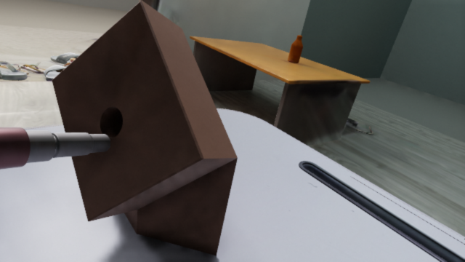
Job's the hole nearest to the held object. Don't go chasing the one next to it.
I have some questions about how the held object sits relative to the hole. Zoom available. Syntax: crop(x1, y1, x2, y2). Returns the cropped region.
crop(10, 80, 170, 240)
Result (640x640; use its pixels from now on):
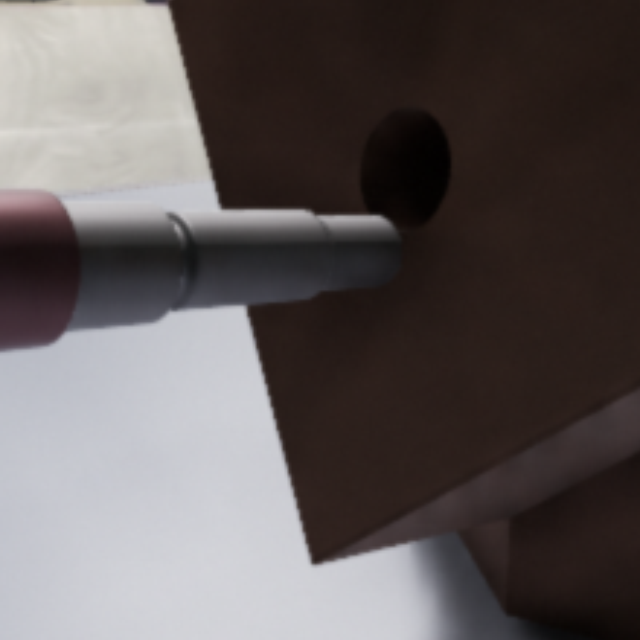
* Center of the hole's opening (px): (404, 169)
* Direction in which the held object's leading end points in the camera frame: [0.48, -0.01, 0.88]
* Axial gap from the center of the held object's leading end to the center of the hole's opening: 3.2 mm
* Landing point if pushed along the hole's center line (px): (407, 251)
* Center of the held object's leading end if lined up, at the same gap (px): (381, 166)
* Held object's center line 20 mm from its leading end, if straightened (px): (207, 242)
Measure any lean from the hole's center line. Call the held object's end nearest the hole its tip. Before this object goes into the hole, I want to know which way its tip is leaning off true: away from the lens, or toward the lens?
Toward the lens
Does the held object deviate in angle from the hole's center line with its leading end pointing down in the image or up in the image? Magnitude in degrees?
5° up
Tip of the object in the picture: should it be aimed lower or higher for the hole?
lower
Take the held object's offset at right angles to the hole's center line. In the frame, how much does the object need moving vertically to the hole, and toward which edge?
9.4 mm, toward the top edge
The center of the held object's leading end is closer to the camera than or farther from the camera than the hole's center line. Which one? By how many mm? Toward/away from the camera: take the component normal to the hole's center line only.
2.0 mm closer
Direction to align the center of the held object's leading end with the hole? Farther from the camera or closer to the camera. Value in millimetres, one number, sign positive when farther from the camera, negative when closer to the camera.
2.0
